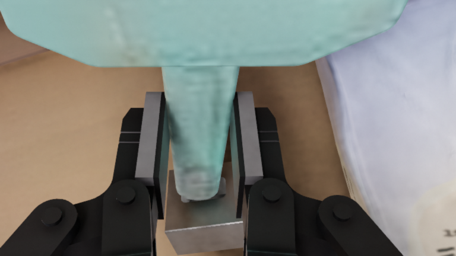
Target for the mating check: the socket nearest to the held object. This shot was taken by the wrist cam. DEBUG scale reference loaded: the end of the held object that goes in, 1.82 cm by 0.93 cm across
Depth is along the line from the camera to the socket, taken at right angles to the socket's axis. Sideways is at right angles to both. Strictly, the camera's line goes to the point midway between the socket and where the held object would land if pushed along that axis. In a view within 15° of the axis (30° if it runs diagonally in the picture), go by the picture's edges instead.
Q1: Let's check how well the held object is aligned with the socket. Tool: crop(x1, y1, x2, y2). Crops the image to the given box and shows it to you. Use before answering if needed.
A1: crop(100, 86, 270, 256)
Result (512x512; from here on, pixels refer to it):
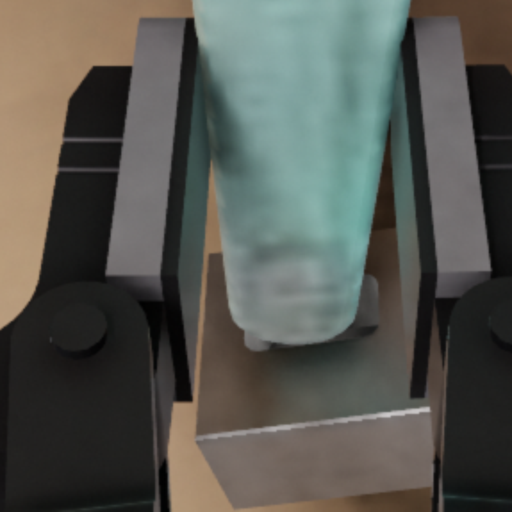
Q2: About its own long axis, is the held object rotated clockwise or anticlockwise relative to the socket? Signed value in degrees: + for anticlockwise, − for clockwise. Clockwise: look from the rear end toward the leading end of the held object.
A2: 0
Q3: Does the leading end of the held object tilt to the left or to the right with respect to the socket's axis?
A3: left
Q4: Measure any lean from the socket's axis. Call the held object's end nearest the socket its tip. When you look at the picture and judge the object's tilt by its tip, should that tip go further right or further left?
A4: The tip should go further right.
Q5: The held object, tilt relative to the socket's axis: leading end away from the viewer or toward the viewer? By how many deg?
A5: away, 9°
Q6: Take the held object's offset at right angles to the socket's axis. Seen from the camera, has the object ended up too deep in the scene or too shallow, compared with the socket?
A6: Too shallow
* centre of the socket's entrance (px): (311, 311)
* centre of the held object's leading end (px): (294, 320)
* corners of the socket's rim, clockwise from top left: (246, 289), (377, 271), (379, 335), (243, 353)
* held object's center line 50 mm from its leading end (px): (299, 99)
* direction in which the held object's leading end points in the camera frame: [-0.06, 0.62, 0.78]
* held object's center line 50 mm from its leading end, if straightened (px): (195, 83)
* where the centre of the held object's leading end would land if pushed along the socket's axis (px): (299, 333)
